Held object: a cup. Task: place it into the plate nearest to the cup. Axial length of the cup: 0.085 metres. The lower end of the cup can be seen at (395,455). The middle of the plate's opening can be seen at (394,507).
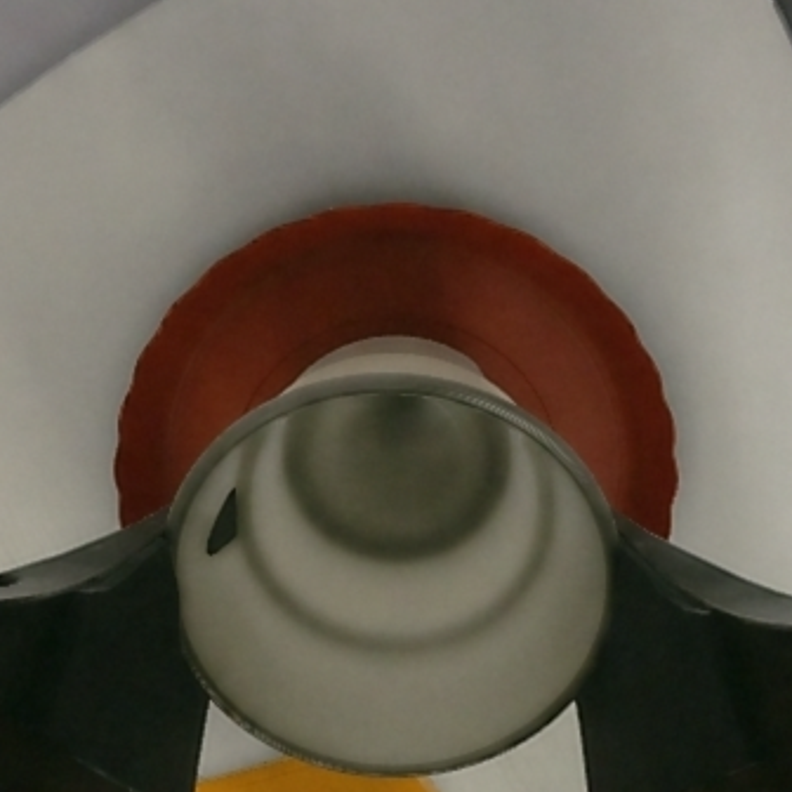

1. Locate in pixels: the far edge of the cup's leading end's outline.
(393,554)
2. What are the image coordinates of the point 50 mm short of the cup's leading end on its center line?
(393,527)
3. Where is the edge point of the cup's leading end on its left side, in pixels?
(286,451)
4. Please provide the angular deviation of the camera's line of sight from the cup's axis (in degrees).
18 degrees
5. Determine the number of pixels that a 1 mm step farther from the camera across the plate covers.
3.1
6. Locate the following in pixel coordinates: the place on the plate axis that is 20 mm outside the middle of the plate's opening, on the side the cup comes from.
(394,535)
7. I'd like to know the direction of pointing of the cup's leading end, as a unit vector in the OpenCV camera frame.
[-0.01, -0.25, 0.97]
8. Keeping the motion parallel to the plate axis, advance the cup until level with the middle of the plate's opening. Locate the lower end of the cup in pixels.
(395,451)
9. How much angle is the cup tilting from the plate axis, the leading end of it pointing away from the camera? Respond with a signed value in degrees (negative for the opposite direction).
-1
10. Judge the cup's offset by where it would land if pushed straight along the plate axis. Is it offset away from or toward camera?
Toward
